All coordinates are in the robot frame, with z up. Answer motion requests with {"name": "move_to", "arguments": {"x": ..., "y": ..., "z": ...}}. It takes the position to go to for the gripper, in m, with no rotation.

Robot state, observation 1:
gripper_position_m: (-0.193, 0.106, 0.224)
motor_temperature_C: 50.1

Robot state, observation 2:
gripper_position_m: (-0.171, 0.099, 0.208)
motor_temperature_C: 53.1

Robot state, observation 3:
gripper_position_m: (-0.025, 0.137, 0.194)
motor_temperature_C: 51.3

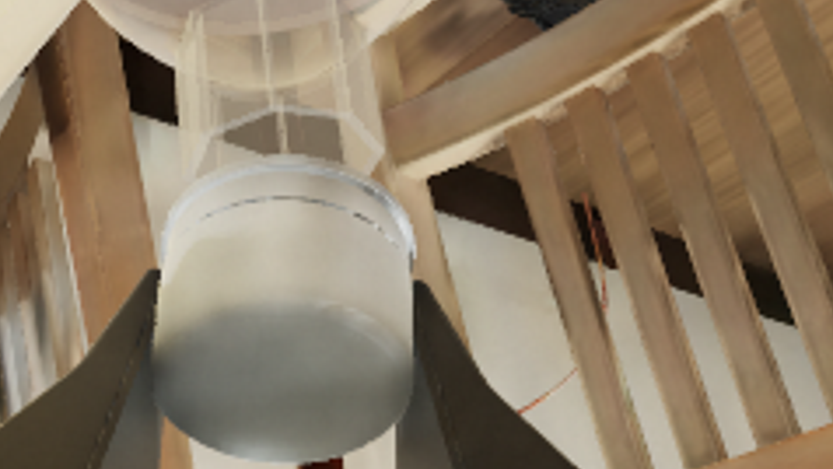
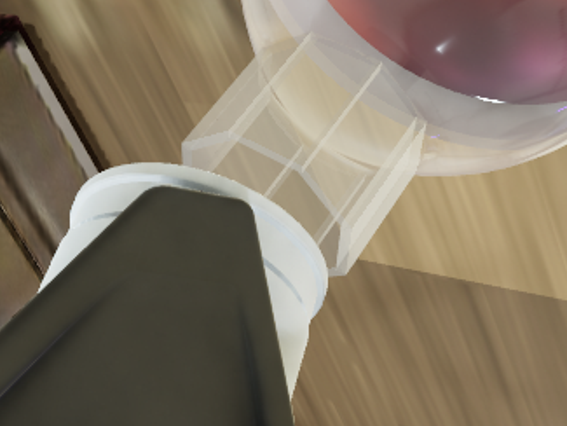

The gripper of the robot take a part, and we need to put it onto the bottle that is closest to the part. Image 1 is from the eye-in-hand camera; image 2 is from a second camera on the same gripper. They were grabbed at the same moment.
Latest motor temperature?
51.3 C
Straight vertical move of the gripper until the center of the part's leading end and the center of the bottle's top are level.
{"name": "move_to", "arguments": {"x": -0.025, "y": 0.137, "z": 0.184}}
